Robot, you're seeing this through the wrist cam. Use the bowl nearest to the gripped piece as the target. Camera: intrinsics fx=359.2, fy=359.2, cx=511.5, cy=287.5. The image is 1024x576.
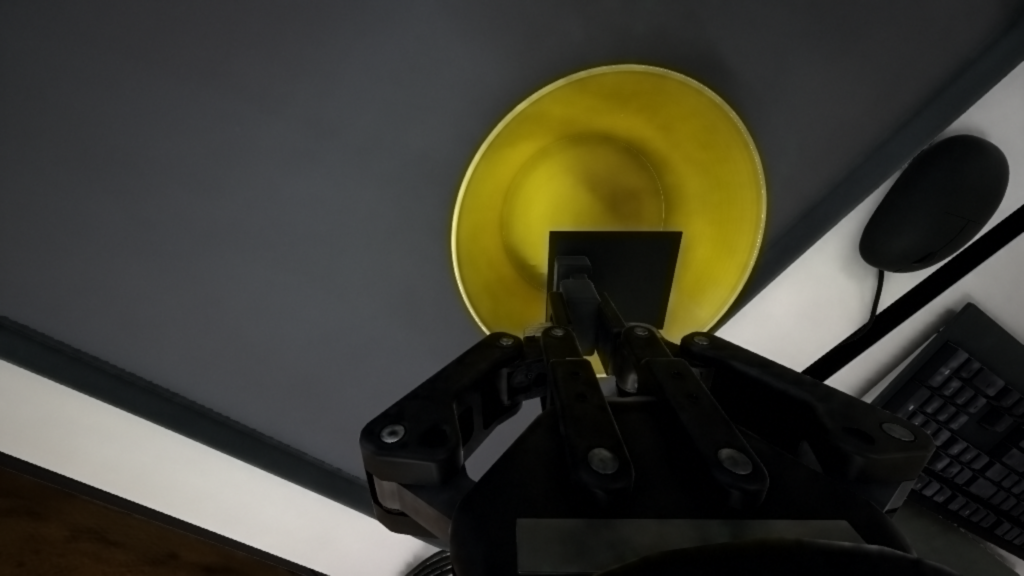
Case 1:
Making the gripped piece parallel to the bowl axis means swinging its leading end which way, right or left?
left
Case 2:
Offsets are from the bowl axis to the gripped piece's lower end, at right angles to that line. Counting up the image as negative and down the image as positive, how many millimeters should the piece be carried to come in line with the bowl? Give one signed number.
-19 mm
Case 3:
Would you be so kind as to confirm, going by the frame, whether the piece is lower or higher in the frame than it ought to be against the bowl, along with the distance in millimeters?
Lower, 19 mm
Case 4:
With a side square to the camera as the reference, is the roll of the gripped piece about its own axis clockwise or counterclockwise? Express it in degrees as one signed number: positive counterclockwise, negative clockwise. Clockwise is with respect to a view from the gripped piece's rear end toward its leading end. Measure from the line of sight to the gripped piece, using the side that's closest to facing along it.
-33
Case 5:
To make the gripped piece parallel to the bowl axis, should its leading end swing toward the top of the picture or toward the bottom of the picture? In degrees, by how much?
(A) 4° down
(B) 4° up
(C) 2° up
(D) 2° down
D
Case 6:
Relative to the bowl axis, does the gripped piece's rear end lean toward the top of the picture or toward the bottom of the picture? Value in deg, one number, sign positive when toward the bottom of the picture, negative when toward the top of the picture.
2
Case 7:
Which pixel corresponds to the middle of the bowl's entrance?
[611, 248]
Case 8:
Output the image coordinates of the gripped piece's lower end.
[609, 282]
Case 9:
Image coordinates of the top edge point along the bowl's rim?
[631, 70]
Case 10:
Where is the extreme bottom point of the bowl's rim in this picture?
[596, 374]
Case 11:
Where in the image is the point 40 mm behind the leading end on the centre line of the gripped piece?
[628, 316]
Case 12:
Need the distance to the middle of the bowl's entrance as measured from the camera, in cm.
21.1 cm
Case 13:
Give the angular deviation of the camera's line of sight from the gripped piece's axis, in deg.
28°
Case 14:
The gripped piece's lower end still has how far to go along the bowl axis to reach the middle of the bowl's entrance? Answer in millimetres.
4 mm
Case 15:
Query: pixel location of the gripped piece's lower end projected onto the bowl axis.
[613, 250]
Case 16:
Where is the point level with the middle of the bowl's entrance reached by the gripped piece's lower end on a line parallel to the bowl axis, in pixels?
[606, 279]
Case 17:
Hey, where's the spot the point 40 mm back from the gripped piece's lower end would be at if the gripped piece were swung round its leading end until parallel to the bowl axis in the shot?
[635, 314]
